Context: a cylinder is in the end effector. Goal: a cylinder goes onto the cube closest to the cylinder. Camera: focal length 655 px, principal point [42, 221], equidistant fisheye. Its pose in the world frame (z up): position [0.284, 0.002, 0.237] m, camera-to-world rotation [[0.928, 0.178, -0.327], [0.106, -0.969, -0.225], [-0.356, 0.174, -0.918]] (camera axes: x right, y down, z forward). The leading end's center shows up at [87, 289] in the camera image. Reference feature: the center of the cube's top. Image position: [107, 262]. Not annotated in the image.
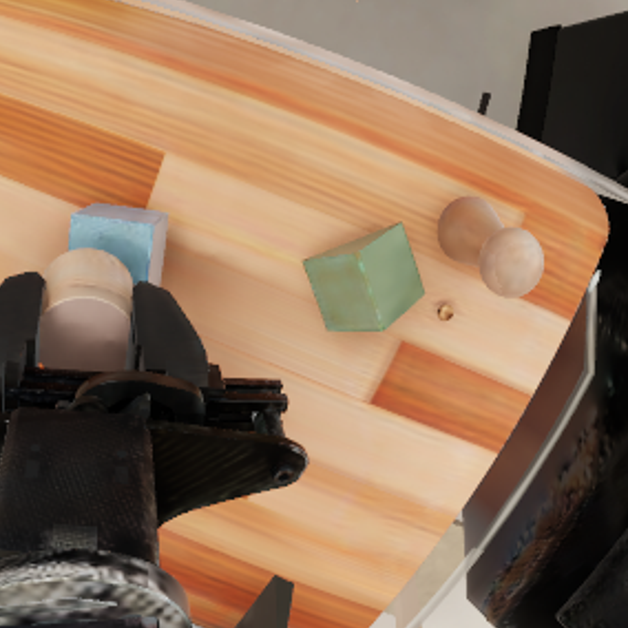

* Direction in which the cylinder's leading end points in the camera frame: [0.08, -0.39, 0.92]
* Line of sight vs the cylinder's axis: 29°
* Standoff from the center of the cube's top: 19 mm
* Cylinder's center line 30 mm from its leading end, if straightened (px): [54, 319]
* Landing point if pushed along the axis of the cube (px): [103, 274]
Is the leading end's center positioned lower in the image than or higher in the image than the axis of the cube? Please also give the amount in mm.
Lower, 4 mm
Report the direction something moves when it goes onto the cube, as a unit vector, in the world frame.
[0.00, 0.00, -1.00]
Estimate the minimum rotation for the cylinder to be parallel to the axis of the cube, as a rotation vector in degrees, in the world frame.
[-11, -17, 0]
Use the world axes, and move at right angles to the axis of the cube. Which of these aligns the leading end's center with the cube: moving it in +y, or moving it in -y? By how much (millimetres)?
+y, 4 mm
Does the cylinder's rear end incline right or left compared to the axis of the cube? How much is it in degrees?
Right, 16°
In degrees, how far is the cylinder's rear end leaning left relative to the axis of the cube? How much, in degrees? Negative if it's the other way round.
-16
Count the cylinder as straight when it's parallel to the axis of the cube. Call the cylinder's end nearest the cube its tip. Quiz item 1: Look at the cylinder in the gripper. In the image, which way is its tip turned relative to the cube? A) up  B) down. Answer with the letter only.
A
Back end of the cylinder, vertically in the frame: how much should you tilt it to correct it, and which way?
12°, up
